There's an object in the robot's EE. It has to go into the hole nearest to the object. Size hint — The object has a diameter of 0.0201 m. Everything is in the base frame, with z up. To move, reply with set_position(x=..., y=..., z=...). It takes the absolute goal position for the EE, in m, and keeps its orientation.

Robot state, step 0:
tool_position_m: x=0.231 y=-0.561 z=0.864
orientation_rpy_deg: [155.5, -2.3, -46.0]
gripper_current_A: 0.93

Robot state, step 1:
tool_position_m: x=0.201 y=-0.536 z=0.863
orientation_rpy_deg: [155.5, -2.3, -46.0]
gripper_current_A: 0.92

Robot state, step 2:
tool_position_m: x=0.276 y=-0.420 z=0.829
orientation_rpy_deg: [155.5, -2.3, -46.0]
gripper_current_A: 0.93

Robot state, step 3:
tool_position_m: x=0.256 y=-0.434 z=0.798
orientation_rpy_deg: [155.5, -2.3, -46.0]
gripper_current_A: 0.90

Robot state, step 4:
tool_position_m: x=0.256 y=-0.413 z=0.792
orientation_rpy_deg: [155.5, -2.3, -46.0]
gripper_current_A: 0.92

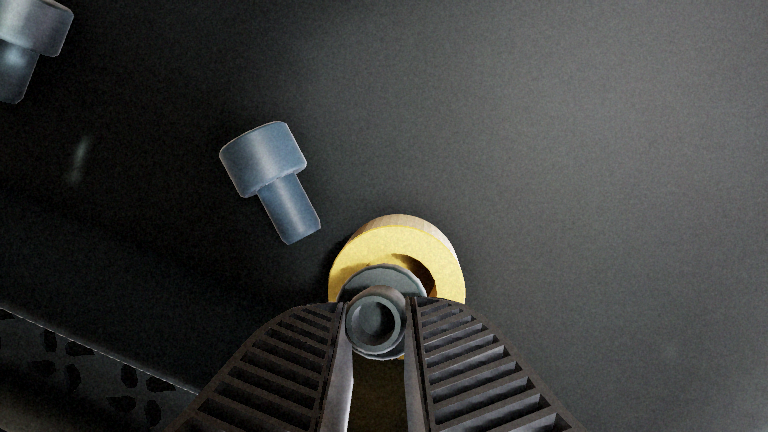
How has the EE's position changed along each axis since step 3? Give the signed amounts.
x=0.000 y=0.021 z=-0.006
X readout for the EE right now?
0.256 m
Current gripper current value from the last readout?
0.92 A
